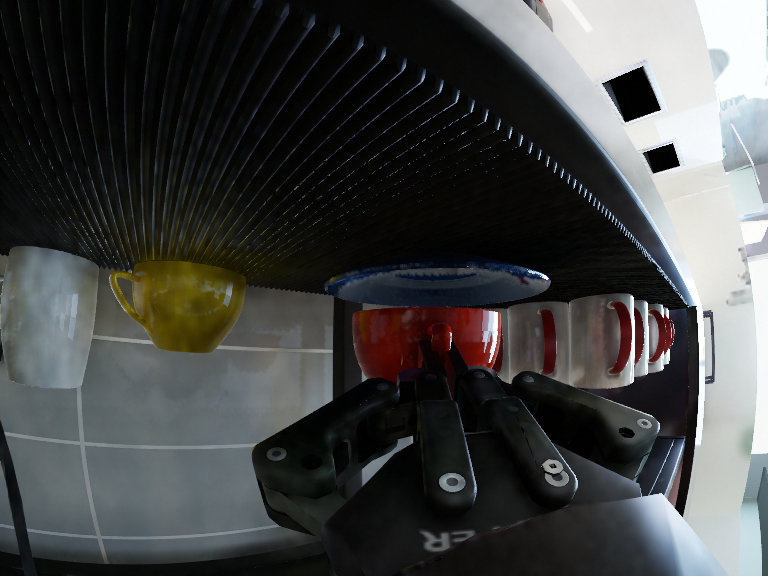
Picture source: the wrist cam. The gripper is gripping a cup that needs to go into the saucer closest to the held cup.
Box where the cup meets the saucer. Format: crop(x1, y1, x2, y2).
crop(230, 116, 690, 576)
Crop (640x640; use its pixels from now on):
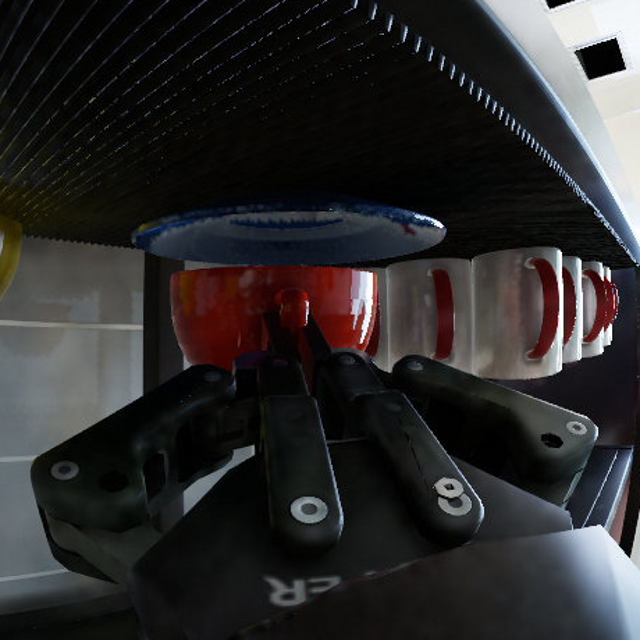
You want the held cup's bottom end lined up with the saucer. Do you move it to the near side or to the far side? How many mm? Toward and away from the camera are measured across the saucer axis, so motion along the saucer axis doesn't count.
Can't tell exactly from this view: probably between 8.0 mm to the near side and 9.0 mm to the far side. I'd look again from closer, or from another side.
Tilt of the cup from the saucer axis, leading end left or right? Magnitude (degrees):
1° right
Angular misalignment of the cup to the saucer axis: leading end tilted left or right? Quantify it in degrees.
1° right
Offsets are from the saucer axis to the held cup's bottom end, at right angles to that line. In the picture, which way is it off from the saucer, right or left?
left
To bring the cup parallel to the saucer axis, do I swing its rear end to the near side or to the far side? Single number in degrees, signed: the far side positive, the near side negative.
0
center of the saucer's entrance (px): x=285, y=244
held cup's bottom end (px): x=273, y=276
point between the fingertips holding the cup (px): x=284, y=335
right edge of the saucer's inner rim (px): x=425, y=240
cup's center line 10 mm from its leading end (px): x=273, y=298
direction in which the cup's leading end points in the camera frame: [0.01, -0.99, 0.17]
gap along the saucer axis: 14.5 mm
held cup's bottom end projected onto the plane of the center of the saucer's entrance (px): x=273, y=245
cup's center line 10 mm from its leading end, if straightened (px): x=274, y=298
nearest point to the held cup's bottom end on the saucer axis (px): x=285, y=275
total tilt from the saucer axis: 1°
